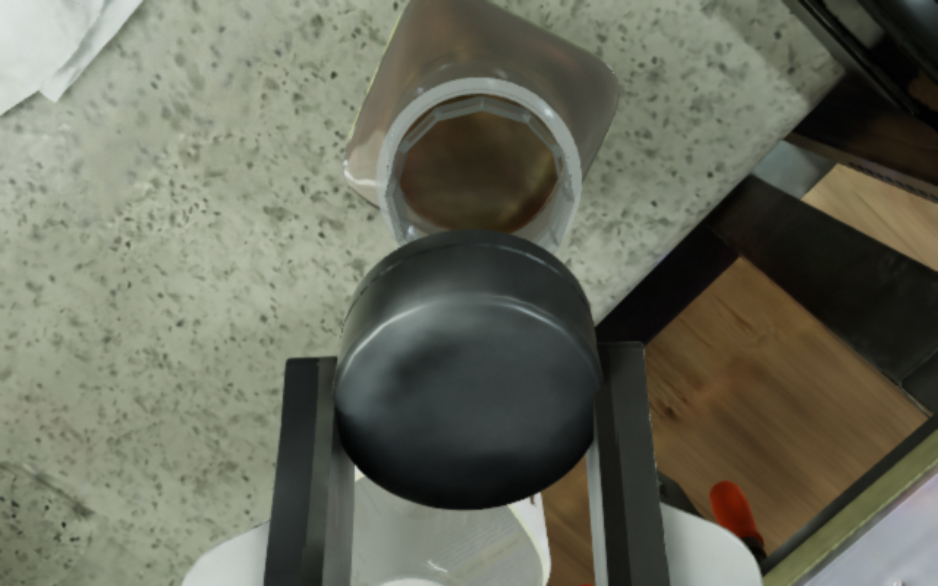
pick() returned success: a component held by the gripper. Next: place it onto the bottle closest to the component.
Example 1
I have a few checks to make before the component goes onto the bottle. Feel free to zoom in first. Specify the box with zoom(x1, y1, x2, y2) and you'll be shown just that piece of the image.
zoom(130, 0, 660, 530)
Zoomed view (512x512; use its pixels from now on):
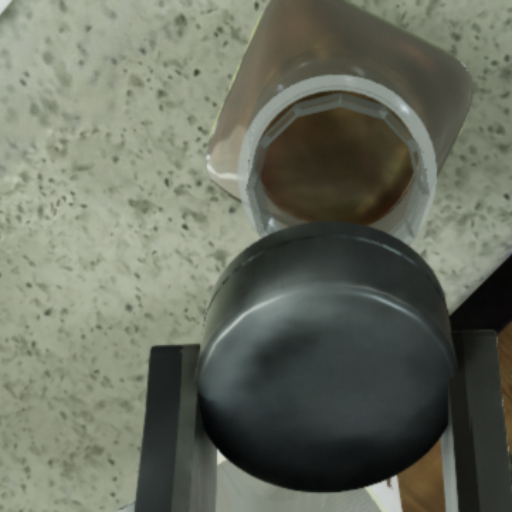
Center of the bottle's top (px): [338, 192]
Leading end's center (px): [326, 326]
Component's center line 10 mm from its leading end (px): [325, 364]
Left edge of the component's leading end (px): [204, 326]
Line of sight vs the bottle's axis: 10.7°
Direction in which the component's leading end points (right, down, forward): [0.01, -0.52, 0.85]
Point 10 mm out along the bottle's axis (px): [338, 203]
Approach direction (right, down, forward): [0.01, -0.28, 0.96]
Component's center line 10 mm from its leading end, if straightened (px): [325, 349]
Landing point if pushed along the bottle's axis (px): [327, 281]
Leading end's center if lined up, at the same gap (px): [338, 223]
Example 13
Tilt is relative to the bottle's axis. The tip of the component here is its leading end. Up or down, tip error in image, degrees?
Up 14.9°
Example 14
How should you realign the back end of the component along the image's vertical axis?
Tilt it up
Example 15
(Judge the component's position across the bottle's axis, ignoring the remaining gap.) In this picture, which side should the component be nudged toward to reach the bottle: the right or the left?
It should be nudged toward the right.
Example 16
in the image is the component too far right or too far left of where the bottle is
too far left
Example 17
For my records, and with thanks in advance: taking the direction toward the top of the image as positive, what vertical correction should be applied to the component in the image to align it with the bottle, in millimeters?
+17 mm
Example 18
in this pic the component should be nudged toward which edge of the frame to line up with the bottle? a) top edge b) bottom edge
a
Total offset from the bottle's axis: 17 mm
